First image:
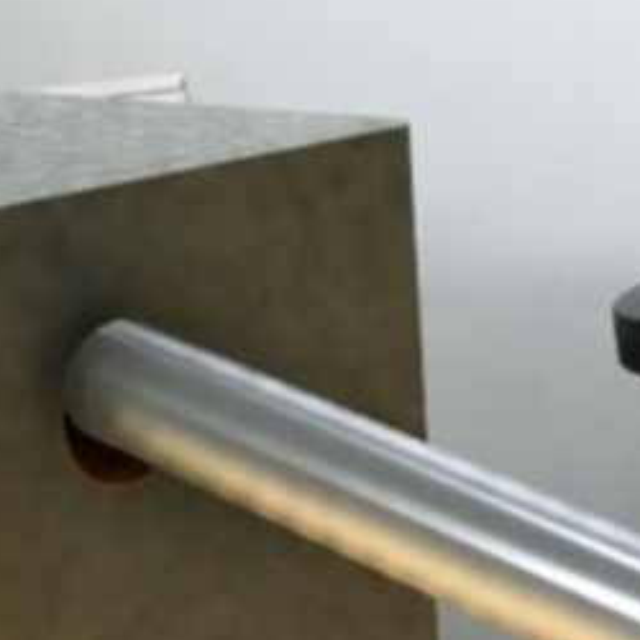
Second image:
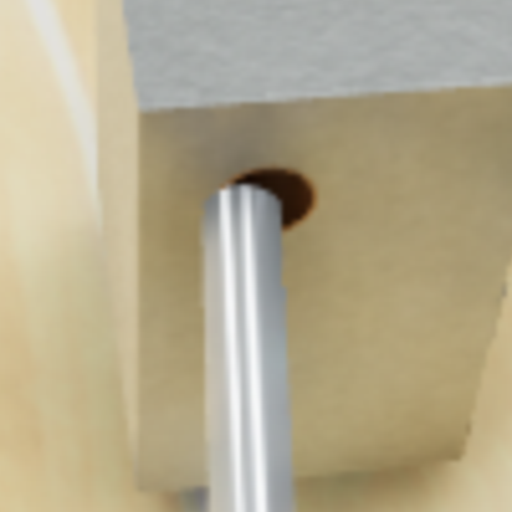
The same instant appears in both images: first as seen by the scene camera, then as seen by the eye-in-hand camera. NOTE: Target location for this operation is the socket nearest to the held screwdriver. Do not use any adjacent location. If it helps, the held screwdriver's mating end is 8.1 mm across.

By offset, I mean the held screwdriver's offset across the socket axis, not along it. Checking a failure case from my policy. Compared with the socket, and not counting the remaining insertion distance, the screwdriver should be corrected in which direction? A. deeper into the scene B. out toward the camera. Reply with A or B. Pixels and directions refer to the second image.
A
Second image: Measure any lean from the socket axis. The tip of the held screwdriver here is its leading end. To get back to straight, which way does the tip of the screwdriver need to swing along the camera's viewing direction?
Away from the camera
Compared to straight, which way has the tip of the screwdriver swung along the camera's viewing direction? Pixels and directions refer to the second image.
Toward the camera
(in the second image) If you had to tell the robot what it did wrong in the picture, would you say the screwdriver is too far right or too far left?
I'd say it's too far left.
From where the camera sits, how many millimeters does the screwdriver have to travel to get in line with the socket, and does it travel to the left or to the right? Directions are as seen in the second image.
2.4 mm, to the right
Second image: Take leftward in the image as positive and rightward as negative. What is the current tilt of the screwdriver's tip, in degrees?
-8°
